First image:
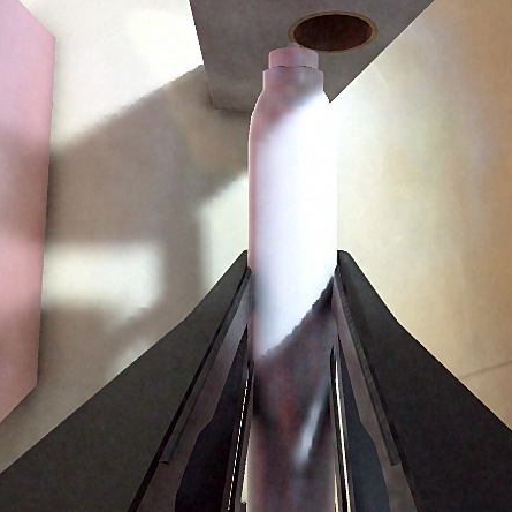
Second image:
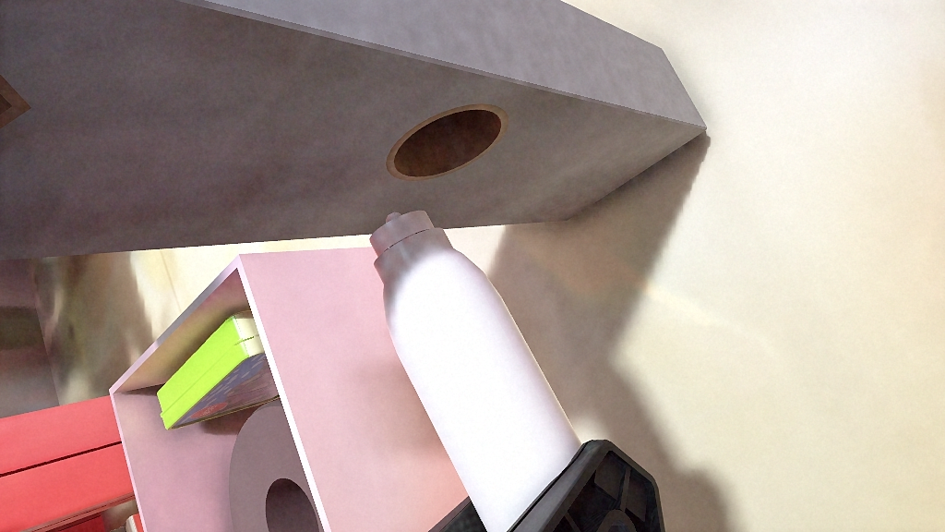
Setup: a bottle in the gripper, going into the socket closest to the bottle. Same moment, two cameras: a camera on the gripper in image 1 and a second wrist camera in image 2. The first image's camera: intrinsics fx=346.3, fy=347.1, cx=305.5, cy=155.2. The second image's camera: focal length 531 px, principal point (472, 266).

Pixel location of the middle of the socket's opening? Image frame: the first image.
(332, 34)
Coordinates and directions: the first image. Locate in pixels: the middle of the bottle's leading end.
(293, 42)
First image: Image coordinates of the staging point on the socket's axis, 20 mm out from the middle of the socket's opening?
(333, 100)
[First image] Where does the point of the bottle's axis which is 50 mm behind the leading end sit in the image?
(292, 235)
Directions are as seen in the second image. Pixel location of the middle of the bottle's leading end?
(390, 213)
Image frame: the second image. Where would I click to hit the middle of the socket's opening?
(448, 145)
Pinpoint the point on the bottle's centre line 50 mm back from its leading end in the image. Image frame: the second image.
(510, 440)
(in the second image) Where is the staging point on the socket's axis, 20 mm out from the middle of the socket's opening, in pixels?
(486, 233)
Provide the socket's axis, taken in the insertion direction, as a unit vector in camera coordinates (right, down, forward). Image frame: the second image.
[-0.38, -0.90, 0.23]
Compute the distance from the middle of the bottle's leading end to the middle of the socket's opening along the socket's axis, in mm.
7.9 mm
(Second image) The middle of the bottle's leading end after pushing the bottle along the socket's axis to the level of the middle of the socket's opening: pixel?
(377, 179)
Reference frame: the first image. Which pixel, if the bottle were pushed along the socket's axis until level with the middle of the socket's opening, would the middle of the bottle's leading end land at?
(293, 13)
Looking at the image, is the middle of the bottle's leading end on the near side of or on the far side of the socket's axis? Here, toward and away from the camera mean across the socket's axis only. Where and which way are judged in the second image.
Far side
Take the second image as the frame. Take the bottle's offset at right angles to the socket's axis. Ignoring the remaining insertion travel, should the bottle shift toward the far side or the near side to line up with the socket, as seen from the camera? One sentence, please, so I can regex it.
It should shift toward the near side.
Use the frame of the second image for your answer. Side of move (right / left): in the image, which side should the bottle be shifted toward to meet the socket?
Right
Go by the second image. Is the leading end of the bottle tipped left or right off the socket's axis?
Left
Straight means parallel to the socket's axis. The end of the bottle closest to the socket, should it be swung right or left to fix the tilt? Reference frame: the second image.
It should be swung right.
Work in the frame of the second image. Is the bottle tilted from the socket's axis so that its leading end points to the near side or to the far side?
Near side
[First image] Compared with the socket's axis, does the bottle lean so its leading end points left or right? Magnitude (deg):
Right, 1°
